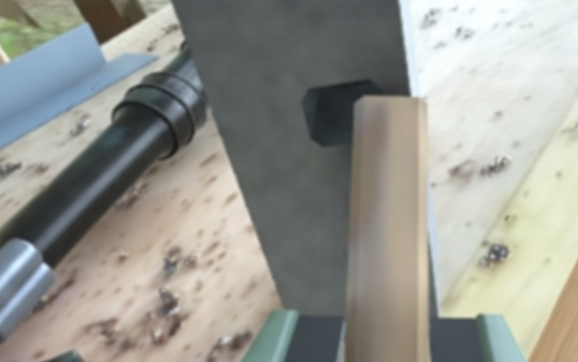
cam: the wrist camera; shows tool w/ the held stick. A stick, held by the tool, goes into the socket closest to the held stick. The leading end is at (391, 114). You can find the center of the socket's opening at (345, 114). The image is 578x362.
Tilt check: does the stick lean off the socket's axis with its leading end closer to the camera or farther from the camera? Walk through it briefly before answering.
Leading end at (391, 114)
50 mm back along its center line: (387, 338)
If it were straight, that would be at (386, 266)
The difference has a component of 88.9 px farther from the camera
At about 4.34 px/mm, that's 88.9 / 4.34 = 20.5 mm
Its rear end leans asin(20.5 / 50) = 24° that way, so its leading end points closer to the camera
Answer: Closer
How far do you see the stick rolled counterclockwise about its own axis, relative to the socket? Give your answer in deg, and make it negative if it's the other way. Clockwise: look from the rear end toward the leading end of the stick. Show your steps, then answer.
Across its leading end, its midline runs from (355, 114) to (426, 115)
Matched to the socket, that would run from (356, 118) to (426, 111)
So it's rolled about 9° clockwise
Answer: -9
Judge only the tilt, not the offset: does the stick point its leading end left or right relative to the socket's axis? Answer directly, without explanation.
Left
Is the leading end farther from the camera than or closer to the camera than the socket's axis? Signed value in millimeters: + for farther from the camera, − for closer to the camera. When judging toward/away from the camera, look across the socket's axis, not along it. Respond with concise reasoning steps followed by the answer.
Leading end at (391, 114), socket at (345, 114)
Gap along the axis ≈ 3.3 mm
Pushed straight in, it lands at (391, 107)
Its miss has a component of 12.2 px closer to the camera
Scale that way ≈ 4.5 px/mm
Offset = 12.2 / 4.5 = 2.7 mm
Answer: -2.7
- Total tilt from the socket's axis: 24°
